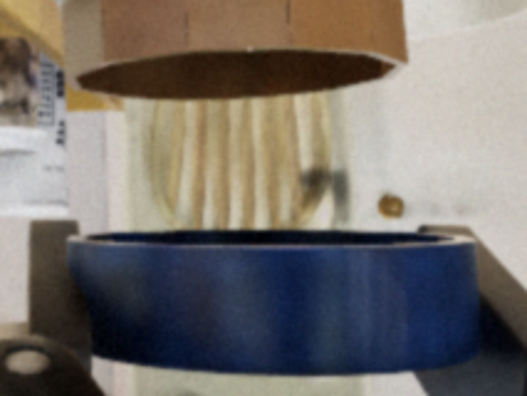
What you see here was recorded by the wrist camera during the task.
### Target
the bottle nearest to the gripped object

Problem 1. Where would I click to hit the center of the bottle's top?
(230, 79)
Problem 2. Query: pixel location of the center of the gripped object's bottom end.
(263, 237)
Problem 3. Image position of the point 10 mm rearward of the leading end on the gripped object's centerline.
(267, 317)
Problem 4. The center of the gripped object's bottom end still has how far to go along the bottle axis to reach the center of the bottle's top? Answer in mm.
20.5 mm
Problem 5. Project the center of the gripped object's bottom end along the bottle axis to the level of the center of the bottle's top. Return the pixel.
(254, 78)
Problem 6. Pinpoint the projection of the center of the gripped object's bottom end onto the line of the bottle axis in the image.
(239, 237)
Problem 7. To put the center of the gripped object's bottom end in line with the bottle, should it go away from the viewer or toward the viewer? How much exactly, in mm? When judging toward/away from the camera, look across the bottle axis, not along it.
Can't tell exactly from this view: somewhere between 7.0 mm toward and 3.0 mm away. A closer look or another angle would help.
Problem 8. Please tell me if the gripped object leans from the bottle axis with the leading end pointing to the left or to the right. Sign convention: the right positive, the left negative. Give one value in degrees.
1
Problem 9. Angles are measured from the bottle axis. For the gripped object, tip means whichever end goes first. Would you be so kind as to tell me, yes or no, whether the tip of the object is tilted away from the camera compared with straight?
No
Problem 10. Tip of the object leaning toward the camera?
Yes
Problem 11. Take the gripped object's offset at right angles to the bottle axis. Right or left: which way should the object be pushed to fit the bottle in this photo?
It should be pushed to the left.
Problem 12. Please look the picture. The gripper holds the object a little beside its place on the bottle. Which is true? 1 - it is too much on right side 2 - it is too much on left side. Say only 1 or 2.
1
